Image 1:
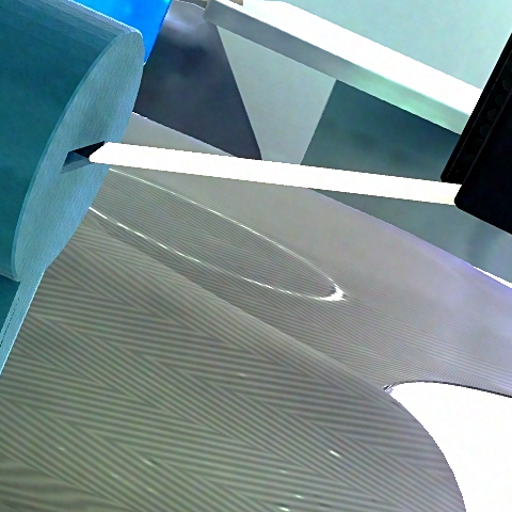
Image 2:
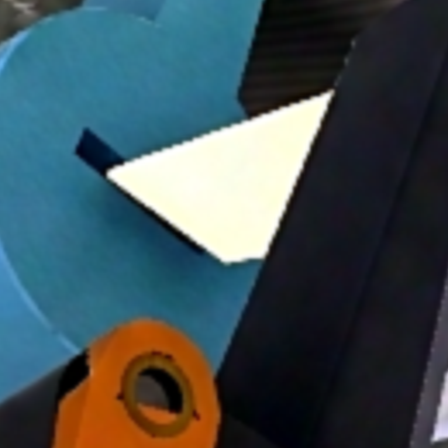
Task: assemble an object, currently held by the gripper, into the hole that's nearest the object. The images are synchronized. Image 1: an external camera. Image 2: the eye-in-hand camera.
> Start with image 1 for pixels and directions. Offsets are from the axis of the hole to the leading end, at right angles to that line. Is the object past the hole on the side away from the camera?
No

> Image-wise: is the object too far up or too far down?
Too far up

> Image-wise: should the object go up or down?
Down

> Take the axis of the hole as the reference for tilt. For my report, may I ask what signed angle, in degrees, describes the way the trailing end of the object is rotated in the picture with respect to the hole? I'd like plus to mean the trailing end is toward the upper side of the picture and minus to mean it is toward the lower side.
+18°

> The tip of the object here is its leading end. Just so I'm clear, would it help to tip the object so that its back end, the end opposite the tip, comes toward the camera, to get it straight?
Yes
